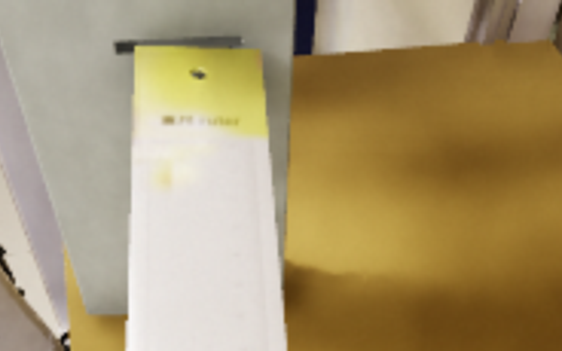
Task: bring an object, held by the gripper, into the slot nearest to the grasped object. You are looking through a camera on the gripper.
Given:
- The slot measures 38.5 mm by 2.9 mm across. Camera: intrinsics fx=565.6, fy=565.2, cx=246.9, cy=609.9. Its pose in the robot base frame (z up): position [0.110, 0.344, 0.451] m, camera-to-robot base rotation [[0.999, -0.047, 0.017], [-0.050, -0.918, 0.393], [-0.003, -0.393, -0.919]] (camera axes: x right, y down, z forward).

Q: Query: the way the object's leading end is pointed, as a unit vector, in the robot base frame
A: [0.00, 1.00, 0.07]
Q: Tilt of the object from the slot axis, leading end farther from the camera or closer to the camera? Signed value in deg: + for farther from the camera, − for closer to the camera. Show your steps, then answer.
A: Leading end at x=198, y=49
50 mm back along its center line: x=201, y=164
If it were straight, that would be at x=201, y=149
The difference has a component of 14.4 px farther from the camera
At about 4.23 px/mm, that's 14.4 / 4.23 = 3.4 mm
Its rear end leans asin(3.4 / 50) = 4° that way, so its leading end points closer to the camera
Final answer: -4
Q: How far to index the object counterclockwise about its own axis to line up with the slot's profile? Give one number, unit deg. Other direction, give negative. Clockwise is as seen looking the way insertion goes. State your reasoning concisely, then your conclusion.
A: Across its leading end, its midline runs from x=135, y=48 to x=260, y=51
Matched to the slot, that would run from x=135, y=52 to x=260, y=46
So it's rolled about 3° clockwise
Final answer: 3
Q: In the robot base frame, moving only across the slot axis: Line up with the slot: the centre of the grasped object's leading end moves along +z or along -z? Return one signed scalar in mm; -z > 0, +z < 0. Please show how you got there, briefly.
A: Move right ≈ -5.9 mm, along [1.00, 0.00, -0.08]
Move farther from the camera ≈ 0.1 mm, along [-0.08, 0.00, -1.00]
z: -5.9 × -0.08 + 0.1 × -1.0 = 0.4 mm
Final answer: -0.4
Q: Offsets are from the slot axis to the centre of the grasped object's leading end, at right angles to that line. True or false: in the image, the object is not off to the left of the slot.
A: True
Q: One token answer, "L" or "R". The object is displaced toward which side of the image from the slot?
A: R
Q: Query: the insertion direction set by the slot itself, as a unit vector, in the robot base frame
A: [0.00, 1.00, 0.00]
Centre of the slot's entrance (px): x=178, y=44
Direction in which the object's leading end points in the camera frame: [-0.05, -0.94, 0.33]
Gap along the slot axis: 2.7 mm
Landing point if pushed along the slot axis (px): x=198, y=45
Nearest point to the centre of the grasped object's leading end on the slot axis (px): x=178, y=48
